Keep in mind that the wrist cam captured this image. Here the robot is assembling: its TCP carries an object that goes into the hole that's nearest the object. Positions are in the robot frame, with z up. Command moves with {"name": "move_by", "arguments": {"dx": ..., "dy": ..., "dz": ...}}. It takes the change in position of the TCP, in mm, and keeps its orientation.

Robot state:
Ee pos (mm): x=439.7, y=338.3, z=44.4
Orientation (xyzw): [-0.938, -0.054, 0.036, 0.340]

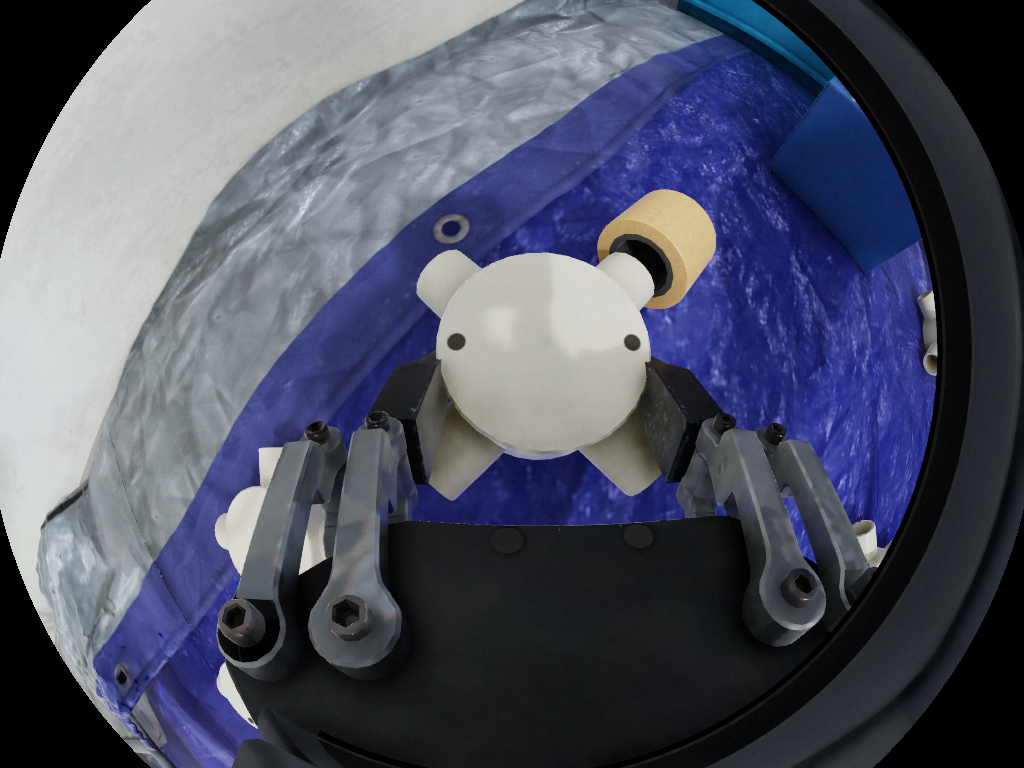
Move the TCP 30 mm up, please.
{"name": "move_by", "arguments": {"dx": 0.0, "dy": 0.0, "dz": 30.0}}
